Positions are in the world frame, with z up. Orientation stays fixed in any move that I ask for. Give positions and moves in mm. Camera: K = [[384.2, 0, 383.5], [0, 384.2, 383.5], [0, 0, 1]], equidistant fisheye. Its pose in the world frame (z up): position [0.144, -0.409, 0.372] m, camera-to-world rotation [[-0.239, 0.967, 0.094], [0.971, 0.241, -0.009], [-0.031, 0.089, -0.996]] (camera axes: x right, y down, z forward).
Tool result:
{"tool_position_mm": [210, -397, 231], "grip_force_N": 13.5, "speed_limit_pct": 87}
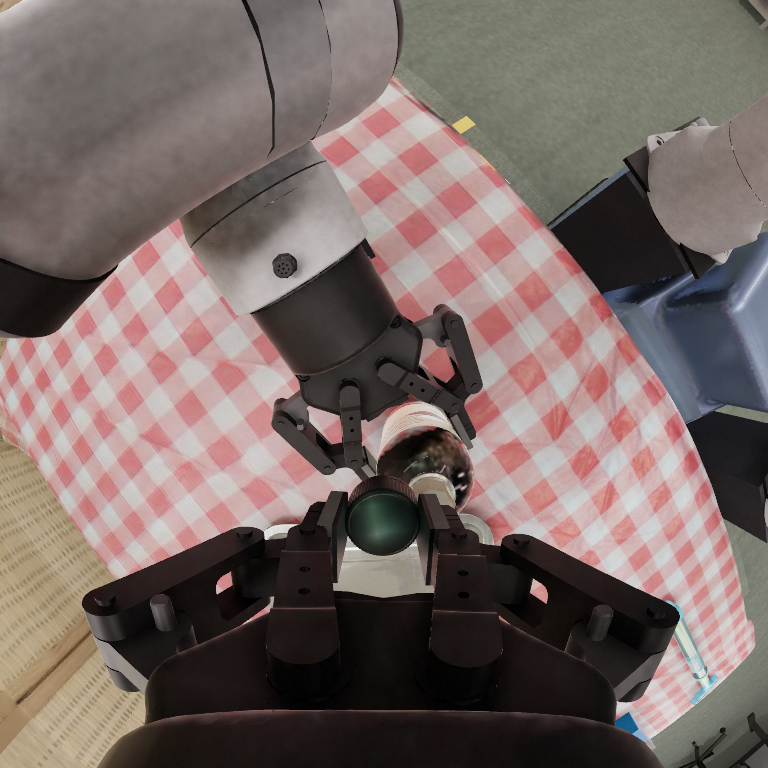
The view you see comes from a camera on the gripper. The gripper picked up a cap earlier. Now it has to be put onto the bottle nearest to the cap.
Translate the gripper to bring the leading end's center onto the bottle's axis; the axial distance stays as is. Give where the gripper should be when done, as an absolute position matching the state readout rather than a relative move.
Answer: [219, -370, 231]
